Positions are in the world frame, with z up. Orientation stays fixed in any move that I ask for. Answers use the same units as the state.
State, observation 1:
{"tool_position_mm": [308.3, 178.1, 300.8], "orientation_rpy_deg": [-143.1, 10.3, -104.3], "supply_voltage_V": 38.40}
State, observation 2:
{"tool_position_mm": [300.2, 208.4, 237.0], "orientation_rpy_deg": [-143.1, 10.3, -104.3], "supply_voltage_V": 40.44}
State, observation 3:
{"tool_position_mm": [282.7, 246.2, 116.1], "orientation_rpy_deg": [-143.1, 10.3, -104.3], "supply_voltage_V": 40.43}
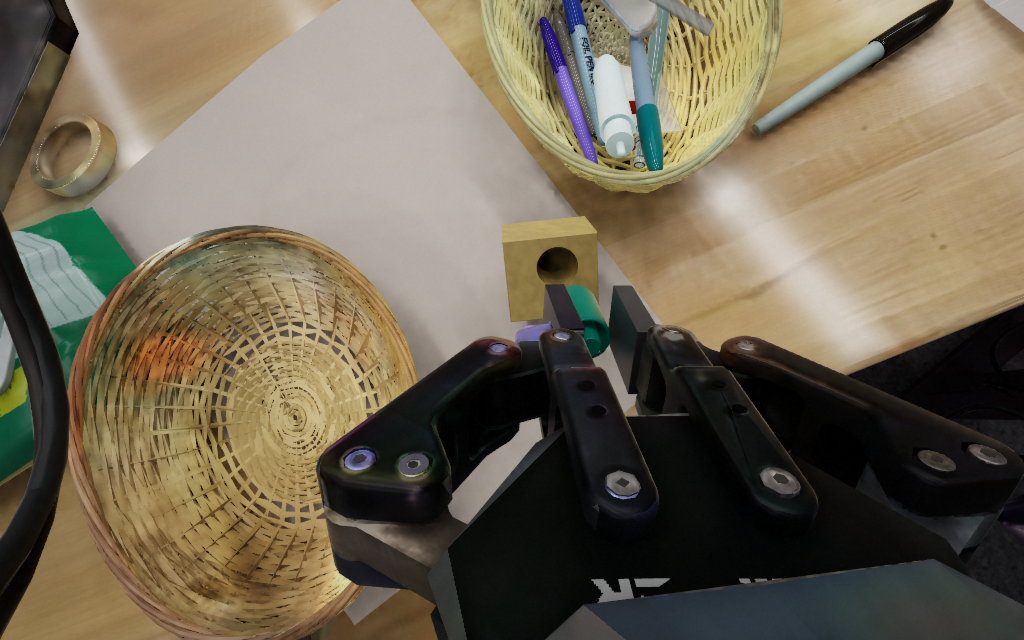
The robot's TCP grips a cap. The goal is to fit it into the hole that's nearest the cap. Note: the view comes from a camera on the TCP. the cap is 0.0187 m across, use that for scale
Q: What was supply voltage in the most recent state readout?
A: 40.43 V
